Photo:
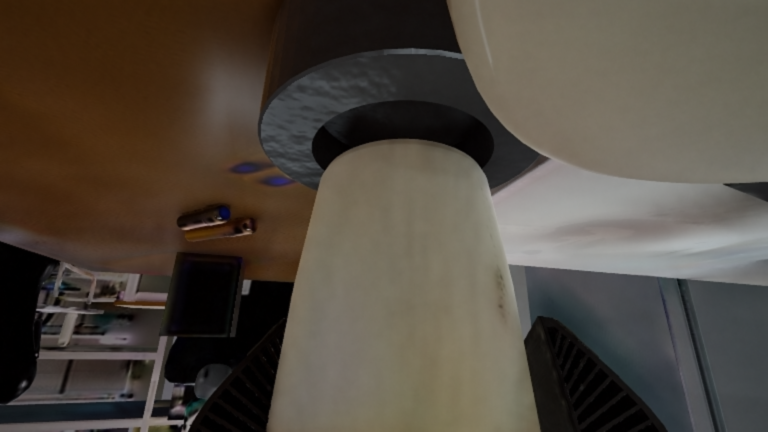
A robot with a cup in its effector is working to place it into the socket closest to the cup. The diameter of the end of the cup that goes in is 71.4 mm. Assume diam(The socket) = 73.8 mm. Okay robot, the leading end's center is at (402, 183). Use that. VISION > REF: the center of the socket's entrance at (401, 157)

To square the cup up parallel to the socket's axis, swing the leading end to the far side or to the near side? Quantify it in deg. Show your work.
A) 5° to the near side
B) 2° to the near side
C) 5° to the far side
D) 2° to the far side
If it were straight, the cup would be seen about 65° from end-on
It's seen about 60° from end-on
Its tail end leans 65 - 60 = 5° to the near side, so its leading end points to the far side
Answer: A
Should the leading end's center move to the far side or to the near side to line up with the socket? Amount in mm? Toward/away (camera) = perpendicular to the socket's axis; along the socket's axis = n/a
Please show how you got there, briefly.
Leading end at (402, 183), socket at (401, 157)
Gap along the axis ≈ 9.8 mm
Pushed straight in, it lands at (402, 162)
Its miss has a component of 5.2 px to the far side
Scale that way ≈ 1.14 px/mm
Offset = 5.2 / 1.14 = 4.6 mm
Answer: 4.6 mm to the near side
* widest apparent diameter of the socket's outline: 182 px
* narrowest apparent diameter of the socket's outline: 92 px
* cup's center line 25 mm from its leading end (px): (402, 239)
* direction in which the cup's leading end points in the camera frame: [0.03, -0.91, 0.41]
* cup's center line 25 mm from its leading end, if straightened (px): (402, 241)
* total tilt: 5°
